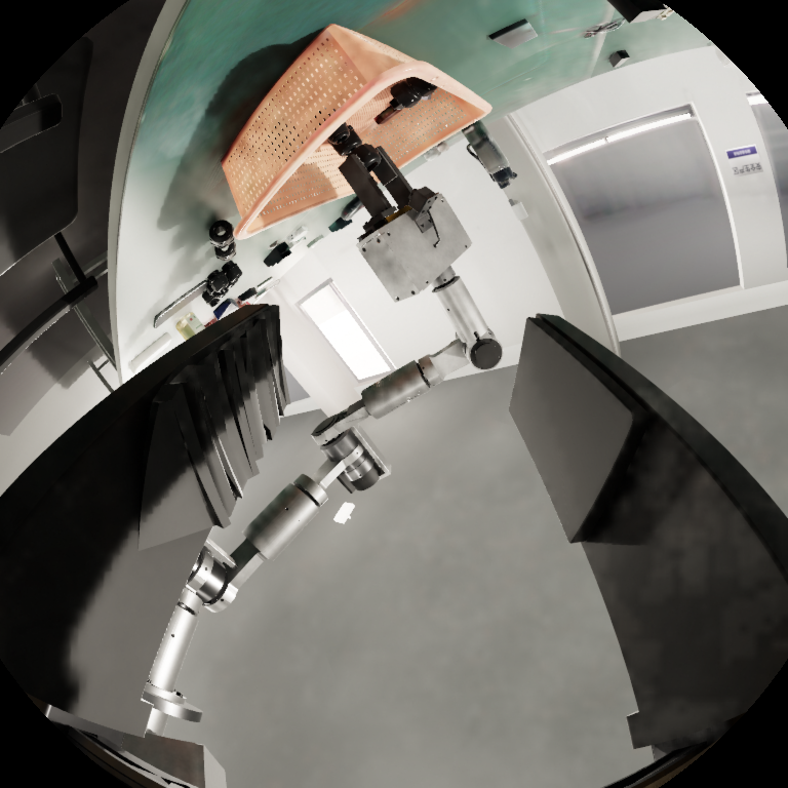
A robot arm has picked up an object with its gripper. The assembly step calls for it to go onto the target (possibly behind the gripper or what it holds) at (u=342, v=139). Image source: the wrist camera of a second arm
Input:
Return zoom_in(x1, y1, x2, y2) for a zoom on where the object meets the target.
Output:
zoom_in(290, 100, 400, 210)
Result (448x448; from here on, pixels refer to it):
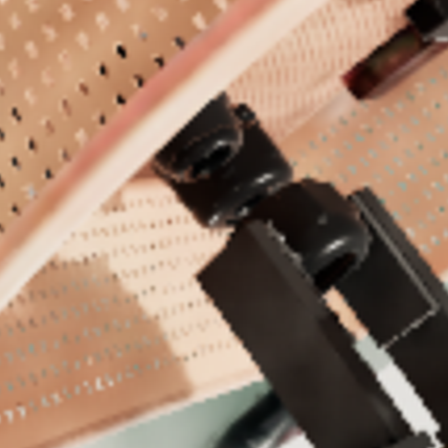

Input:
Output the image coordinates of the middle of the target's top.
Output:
(212, 161)

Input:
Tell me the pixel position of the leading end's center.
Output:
(270, 220)

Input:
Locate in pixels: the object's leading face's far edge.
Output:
(283, 236)

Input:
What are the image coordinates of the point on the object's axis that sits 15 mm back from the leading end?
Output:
(303, 252)

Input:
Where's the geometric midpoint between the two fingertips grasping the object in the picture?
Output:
(284, 231)

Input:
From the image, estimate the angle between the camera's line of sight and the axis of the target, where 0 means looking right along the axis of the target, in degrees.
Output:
71.6

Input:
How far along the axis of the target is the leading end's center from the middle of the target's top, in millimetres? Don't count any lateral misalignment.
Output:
28.1 mm

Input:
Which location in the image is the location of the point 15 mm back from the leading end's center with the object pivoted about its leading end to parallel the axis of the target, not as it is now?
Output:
(298, 257)

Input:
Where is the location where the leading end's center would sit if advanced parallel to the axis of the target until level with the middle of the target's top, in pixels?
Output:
(218, 154)

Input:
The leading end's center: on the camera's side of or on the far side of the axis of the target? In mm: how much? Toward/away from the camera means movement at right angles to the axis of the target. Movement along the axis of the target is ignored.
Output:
Unclear from this view: somewhere between 6.0 mm to the camera's side and 12.0 mm to the far side. I'd look again from closer, or from another side.

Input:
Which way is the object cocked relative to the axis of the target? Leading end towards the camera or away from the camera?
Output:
Away

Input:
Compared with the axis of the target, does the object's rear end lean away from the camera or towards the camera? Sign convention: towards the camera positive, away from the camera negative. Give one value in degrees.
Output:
5.3
